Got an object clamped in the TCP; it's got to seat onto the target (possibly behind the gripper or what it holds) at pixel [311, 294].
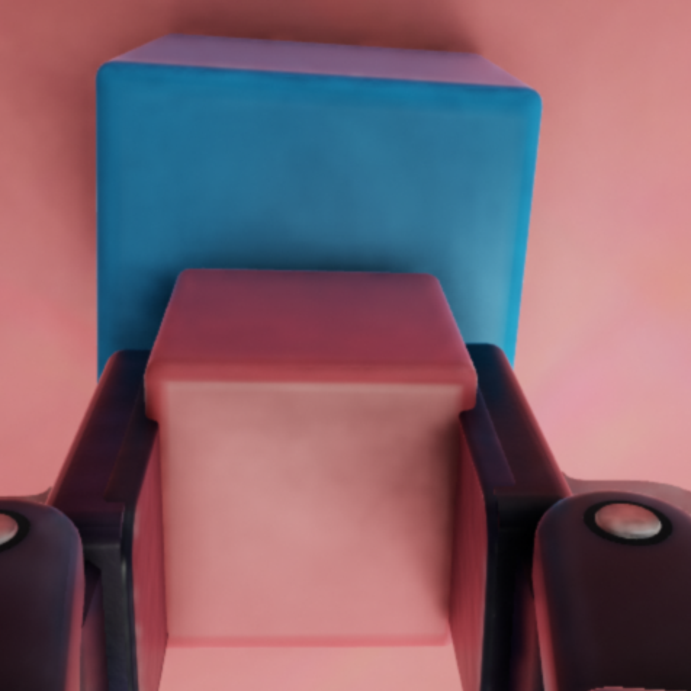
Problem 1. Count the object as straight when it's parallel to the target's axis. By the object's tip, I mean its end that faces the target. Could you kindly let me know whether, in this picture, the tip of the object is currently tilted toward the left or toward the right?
The tip is tilted toward the left.

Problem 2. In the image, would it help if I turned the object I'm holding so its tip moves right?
Yes

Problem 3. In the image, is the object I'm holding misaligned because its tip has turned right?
No

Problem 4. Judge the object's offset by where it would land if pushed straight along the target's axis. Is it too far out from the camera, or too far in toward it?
Too far out from the camera, 10.4 mm.

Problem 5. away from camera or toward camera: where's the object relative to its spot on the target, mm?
away from camera, 10.4 mm
